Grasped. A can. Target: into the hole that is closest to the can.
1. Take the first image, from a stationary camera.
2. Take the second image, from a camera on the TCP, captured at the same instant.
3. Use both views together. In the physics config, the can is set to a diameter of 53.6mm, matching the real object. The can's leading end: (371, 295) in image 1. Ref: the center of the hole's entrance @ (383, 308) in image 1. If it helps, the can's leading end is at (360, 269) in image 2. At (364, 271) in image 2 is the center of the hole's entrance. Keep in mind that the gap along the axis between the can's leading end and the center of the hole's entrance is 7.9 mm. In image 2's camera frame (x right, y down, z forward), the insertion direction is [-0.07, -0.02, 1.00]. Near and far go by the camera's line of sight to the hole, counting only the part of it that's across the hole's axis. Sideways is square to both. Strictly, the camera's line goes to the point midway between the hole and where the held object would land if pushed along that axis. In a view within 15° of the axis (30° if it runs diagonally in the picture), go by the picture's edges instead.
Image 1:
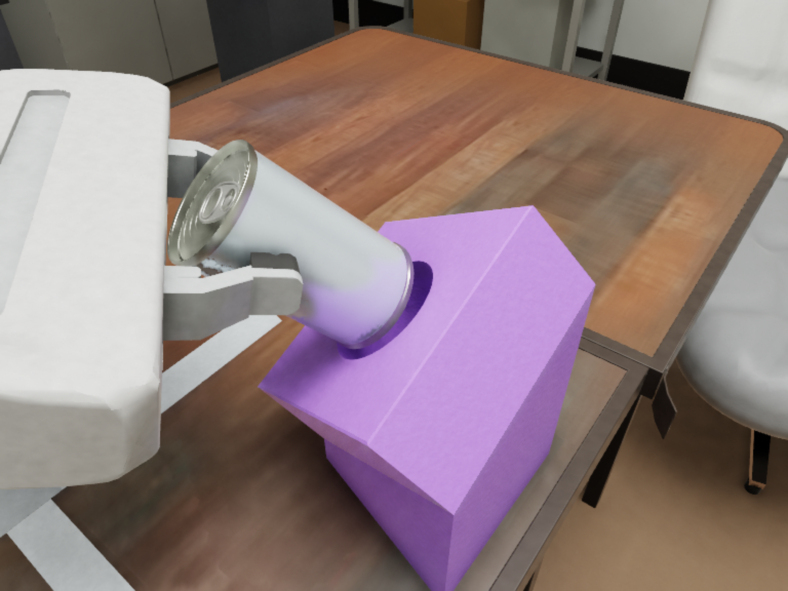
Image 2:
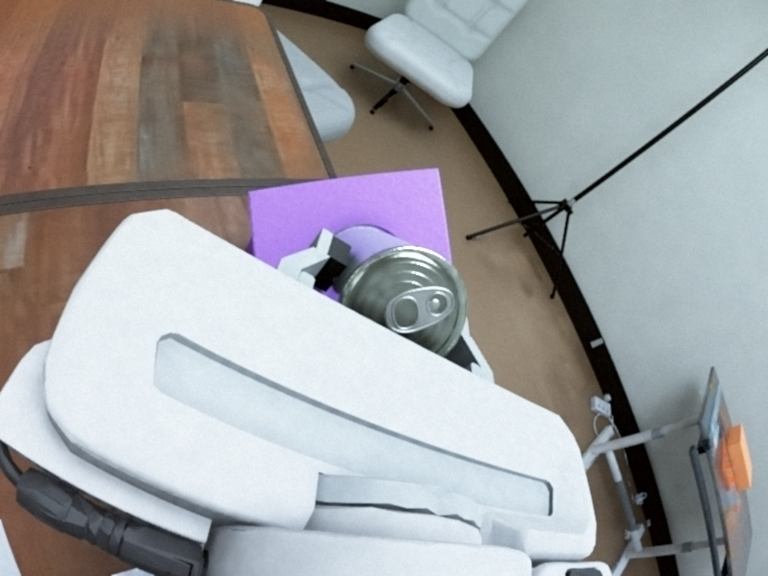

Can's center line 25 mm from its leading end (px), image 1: (331, 272)
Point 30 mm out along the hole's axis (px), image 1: (339, 266)
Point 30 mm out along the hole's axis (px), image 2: (365, 269)
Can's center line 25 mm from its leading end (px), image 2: (369, 278)
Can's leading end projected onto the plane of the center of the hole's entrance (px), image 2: (360, 269)
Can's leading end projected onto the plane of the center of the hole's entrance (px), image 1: (382, 306)
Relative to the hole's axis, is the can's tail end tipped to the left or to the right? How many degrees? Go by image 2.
Right, 11°
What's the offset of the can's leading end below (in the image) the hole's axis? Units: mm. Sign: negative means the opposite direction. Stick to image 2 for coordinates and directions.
-1.0
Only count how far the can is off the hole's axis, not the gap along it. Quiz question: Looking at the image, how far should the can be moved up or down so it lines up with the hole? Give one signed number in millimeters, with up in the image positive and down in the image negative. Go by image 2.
-1.0 mm
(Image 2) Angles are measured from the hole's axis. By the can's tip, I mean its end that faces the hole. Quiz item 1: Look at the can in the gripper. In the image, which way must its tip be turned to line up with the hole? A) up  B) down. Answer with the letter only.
B
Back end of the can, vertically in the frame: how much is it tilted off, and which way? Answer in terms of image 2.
13°, down
